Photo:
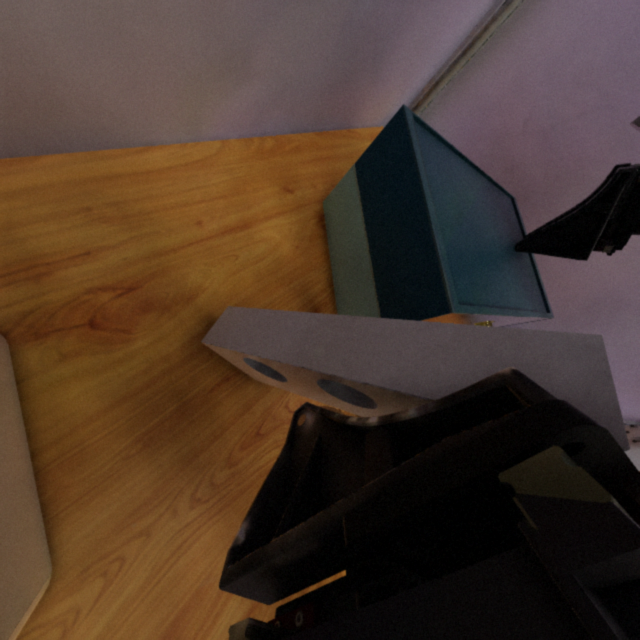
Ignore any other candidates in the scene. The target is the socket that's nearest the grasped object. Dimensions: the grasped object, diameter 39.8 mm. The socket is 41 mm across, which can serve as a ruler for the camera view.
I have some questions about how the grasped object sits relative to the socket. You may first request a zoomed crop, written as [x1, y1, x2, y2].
[280, 340, 410, 470]
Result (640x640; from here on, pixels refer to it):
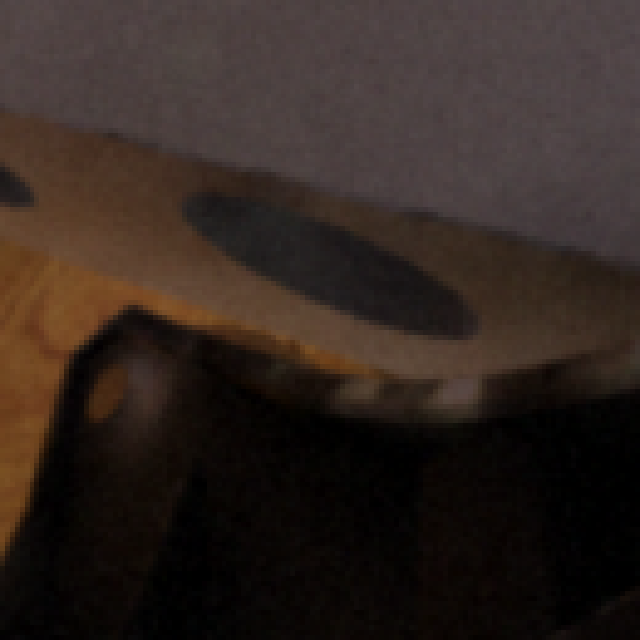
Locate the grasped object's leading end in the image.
(293, 346)
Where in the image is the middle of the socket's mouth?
(324, 268)
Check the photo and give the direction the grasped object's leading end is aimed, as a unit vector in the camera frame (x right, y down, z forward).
[0.52, -0.77, 0.37]
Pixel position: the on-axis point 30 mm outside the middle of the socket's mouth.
(238, 511)
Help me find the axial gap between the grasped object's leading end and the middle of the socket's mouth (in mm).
10
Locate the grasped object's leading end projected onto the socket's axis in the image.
(298, 342)
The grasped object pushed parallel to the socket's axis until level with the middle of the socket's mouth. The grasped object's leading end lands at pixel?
(318, 273)
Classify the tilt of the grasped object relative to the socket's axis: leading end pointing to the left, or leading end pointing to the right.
right
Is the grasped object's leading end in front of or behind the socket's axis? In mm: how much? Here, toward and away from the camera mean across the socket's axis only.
Unclear from this view: probably between 2 mm in front and 9 mm behind. I'd look again from closer, or from another side.
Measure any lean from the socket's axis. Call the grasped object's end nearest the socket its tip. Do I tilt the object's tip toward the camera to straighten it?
No.
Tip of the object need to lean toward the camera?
No
